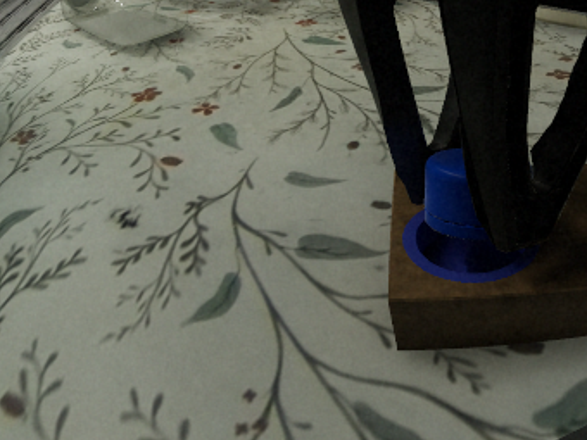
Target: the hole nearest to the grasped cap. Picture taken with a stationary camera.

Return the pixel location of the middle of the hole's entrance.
[471, 236]
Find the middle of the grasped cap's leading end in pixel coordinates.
[478, 219]
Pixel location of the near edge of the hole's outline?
[472, 273]
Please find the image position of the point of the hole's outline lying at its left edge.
[415, 235]
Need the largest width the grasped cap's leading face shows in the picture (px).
108 px
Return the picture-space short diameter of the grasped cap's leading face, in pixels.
39 px
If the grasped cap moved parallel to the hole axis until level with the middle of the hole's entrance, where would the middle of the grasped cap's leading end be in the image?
[478, 237]
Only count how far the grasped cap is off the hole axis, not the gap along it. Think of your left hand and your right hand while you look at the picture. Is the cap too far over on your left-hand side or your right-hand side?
It's too far over on the right-hand side.
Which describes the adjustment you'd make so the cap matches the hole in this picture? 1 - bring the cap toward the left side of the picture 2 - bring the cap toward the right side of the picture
1
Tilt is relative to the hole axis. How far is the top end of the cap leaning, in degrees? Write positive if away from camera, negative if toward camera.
+14°
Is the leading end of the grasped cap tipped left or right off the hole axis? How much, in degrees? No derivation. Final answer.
left, 1°
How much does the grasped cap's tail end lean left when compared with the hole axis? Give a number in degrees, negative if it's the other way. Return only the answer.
-1
